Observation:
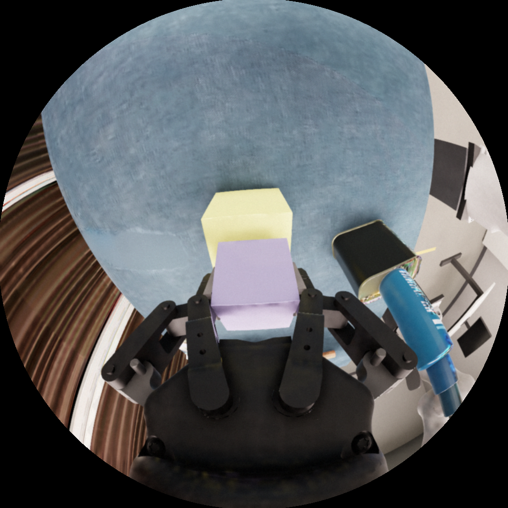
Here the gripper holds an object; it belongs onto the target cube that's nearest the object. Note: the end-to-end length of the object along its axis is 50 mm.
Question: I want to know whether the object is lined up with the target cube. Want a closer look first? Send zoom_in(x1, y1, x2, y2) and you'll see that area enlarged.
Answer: zoom_in(150, 190, 340, 380)
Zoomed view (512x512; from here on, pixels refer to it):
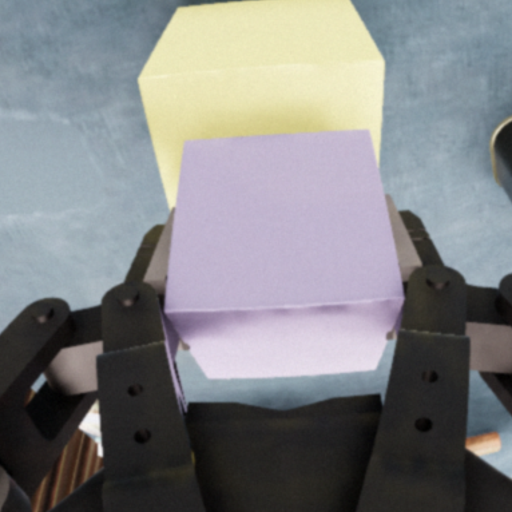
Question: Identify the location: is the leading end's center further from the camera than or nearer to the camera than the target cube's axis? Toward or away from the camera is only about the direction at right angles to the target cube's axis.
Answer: Further
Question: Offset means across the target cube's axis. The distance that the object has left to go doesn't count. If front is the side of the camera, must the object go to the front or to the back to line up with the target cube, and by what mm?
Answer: To the front, 3.0 mm.
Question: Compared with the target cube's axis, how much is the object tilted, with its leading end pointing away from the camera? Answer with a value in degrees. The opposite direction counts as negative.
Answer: -13
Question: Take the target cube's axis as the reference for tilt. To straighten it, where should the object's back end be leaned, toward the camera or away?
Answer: It should be leaned toward the camera.
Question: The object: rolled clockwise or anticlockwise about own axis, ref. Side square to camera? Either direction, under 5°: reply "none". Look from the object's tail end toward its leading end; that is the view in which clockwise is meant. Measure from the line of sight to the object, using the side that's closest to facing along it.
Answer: none
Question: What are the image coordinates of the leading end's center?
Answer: (281, 191)
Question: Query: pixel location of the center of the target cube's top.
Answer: (269, 170)
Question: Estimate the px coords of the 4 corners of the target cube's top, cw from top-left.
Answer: (135, 78), (386, 59), (373, 241), (180, 253)
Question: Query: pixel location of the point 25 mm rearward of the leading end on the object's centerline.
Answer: (284, 263)
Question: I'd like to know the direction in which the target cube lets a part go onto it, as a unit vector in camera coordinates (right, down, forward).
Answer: [-0.03, -0.60, 0.80]
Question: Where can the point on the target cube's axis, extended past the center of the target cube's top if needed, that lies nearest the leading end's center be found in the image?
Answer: (269, 184)
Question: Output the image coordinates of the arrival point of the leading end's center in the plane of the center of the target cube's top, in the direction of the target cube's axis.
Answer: (280, 177)
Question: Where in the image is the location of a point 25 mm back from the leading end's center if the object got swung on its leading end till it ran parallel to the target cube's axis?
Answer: (283, 250)
